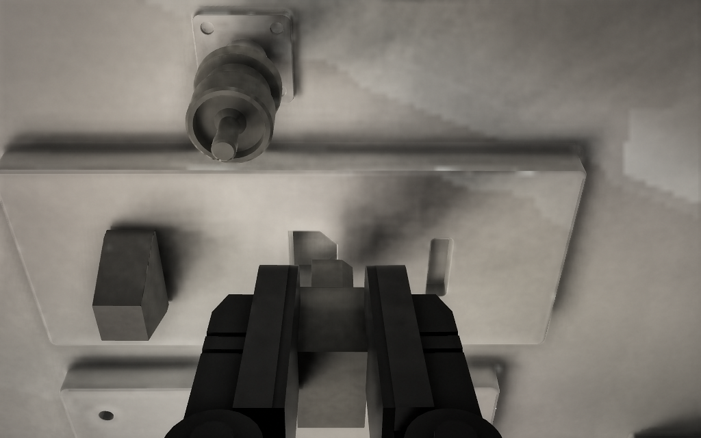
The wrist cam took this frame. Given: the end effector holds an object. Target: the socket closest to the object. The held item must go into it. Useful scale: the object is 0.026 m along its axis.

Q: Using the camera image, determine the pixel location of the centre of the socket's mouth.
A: (313, 265)
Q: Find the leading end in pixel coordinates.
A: (331, 290)
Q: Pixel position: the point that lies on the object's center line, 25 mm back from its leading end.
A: (331, 388)
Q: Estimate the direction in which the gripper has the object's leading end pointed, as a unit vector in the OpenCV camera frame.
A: [-0.02, -0.62, 0.79]
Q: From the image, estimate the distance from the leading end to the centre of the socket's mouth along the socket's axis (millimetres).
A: 9 mm
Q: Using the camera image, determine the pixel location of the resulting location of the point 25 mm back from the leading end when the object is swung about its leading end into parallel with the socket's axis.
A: (330, 387)
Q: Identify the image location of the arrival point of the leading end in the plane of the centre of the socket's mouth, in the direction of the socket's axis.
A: (331, 261)
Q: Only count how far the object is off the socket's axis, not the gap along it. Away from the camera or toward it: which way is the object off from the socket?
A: toward
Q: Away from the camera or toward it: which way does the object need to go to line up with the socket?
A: away
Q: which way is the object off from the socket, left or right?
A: right
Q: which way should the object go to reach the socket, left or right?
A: left
